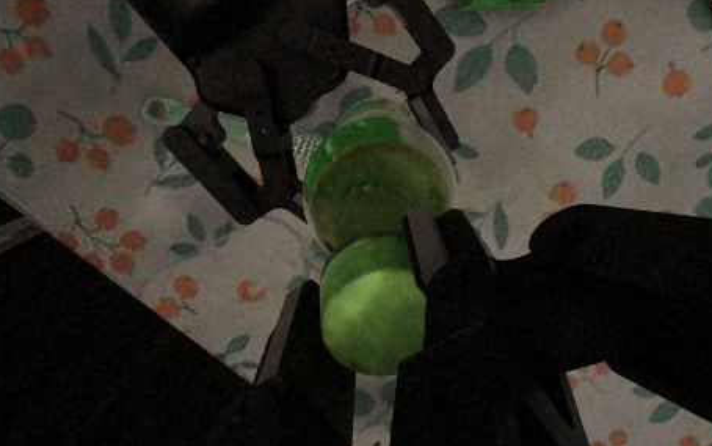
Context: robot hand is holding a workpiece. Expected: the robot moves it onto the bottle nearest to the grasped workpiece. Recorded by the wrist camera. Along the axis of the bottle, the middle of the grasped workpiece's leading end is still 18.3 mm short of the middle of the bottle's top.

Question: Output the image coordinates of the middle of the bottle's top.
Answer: (379, 245)
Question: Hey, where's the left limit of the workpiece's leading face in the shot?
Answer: (319, 285)
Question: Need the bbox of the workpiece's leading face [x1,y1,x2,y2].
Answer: [319, 229, 437, 330]
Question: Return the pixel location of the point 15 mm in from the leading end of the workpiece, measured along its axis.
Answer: (386, 321)
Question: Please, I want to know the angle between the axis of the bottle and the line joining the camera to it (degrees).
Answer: 21 degrees
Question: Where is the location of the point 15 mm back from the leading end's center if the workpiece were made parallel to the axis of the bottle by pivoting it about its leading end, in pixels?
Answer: (379, 311)
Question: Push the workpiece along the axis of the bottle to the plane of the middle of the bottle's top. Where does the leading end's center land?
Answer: (380, 254)
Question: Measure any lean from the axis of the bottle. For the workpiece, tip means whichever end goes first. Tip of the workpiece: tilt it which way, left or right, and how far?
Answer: 7° to the right
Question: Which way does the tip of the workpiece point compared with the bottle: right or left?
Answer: Left
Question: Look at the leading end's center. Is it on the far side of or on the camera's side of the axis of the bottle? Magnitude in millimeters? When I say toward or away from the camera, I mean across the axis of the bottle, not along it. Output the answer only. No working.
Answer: Far side, 2.6 mm
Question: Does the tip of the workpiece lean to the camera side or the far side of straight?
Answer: It leans to the camera side, by 10°.
